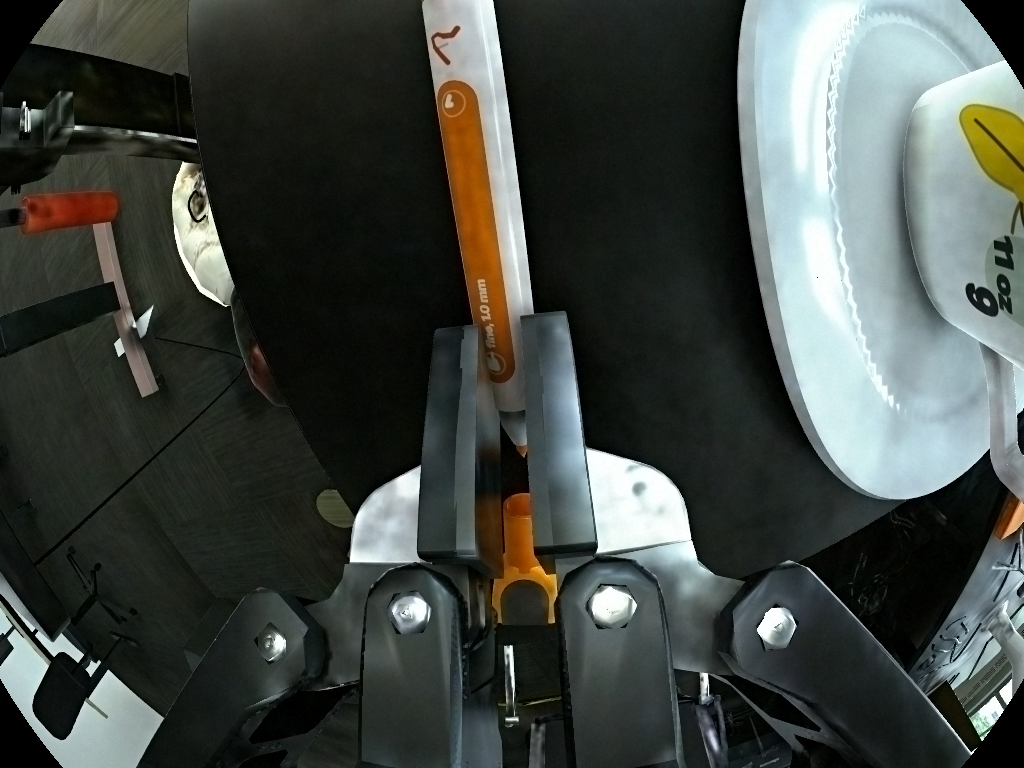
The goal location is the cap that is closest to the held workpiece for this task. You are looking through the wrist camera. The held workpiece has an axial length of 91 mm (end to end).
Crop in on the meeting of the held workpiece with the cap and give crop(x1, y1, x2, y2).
crop(430, 280, 700, 550)
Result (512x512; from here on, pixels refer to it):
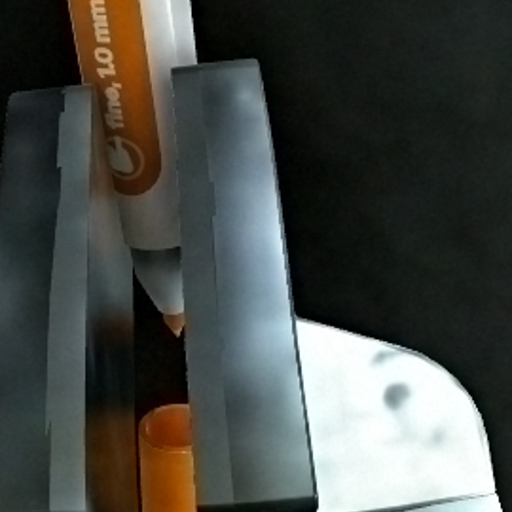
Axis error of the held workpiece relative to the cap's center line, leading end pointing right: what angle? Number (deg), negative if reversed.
5
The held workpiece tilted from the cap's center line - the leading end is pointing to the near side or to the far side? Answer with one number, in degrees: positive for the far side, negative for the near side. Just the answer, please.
11
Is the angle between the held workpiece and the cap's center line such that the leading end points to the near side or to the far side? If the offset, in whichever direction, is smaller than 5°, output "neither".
far side
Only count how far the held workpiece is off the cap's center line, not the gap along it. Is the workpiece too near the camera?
Yes
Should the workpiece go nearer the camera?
No
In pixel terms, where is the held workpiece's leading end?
(178, 337)
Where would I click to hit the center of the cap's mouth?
(178, 426)
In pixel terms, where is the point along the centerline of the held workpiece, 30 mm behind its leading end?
(142, 93)
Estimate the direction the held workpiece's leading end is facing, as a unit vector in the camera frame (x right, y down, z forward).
[0.13, 0.84, 0.52]
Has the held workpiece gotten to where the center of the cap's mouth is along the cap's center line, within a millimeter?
no
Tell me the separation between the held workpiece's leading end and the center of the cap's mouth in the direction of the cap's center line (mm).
16.0 mm
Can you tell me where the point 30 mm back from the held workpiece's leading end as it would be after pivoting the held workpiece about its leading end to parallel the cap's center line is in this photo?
(173, 72)
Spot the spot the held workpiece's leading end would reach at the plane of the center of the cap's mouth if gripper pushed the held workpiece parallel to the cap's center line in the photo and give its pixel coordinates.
(179, 447)
